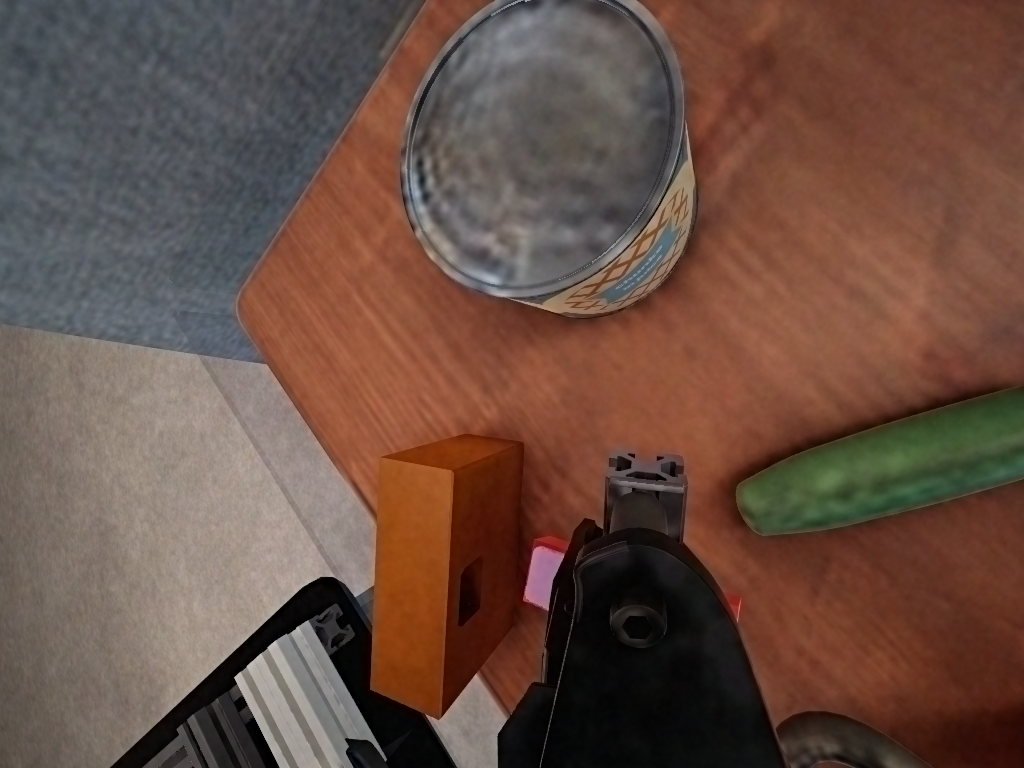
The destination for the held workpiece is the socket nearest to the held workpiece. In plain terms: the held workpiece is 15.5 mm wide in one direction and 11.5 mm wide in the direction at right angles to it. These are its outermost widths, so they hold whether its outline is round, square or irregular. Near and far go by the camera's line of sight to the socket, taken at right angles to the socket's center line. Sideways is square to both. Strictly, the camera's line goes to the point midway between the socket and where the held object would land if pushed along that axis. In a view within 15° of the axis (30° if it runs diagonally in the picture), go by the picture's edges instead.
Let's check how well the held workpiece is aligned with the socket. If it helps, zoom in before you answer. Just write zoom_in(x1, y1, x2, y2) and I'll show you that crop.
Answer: zoom_in(320, 380, 590, 650)
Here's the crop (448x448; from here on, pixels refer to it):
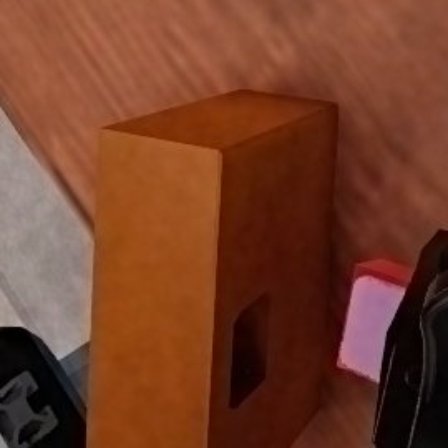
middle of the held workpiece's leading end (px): (356, 310)
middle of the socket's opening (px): (250, 349)
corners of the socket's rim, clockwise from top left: (234, 317), (270, 287), (265, 378), (228, 416)
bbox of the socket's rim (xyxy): [228, 287, 270, 416]
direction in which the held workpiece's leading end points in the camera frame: [-0.85, -0.12, 0.51]
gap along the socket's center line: 20 mm
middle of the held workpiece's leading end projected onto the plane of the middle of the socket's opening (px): (248, 282)
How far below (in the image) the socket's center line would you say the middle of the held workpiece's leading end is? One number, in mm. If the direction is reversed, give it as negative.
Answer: -10
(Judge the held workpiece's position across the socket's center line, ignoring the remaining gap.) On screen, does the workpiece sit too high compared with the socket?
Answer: Yes
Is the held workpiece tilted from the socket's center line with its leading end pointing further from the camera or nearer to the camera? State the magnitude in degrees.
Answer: further, 5°
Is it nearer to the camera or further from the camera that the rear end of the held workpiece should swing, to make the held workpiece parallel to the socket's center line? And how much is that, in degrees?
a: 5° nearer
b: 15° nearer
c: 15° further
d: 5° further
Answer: d
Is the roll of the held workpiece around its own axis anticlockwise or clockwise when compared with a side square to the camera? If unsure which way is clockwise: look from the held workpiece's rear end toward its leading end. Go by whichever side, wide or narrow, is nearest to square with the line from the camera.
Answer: anticlockwise
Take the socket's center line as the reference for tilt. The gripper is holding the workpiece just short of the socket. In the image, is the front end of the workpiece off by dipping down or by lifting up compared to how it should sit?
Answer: up
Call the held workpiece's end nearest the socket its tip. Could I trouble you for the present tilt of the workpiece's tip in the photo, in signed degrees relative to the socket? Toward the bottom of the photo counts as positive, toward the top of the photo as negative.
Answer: -5°
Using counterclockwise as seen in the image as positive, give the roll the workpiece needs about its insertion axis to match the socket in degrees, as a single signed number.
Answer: 13
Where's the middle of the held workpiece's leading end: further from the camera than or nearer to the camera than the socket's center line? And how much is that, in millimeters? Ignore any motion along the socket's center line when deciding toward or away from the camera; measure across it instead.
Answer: nearer, 8 mm
